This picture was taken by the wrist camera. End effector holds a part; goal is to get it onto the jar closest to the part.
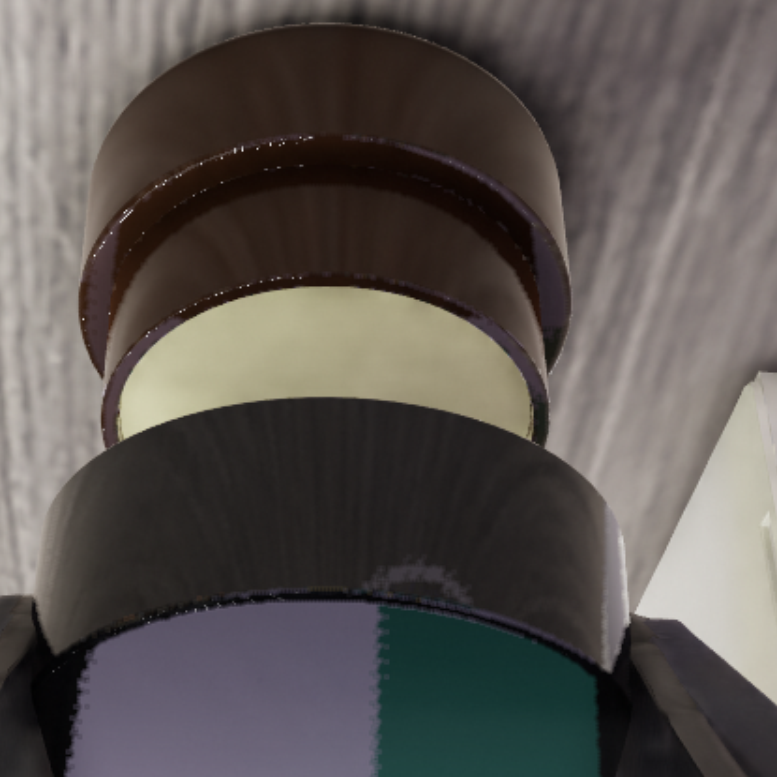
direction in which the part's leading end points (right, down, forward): [0.03, -0.85, 0.53]
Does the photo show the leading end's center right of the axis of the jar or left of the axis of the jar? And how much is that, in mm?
0 mm
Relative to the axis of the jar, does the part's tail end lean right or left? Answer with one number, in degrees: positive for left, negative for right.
1
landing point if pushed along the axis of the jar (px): (329, 356)
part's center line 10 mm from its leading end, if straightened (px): (331, 676)
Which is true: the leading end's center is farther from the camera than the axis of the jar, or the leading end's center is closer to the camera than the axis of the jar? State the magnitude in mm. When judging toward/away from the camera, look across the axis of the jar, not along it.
10 mm closer
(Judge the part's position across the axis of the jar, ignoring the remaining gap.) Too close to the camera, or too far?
Too close.
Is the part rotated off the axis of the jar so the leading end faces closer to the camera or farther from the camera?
closer
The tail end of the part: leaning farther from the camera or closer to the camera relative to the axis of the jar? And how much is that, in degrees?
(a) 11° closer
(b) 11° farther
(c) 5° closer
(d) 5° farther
d
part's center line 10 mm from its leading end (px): (328, 681)
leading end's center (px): (330, 567)
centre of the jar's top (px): (325, 434)
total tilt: 5°
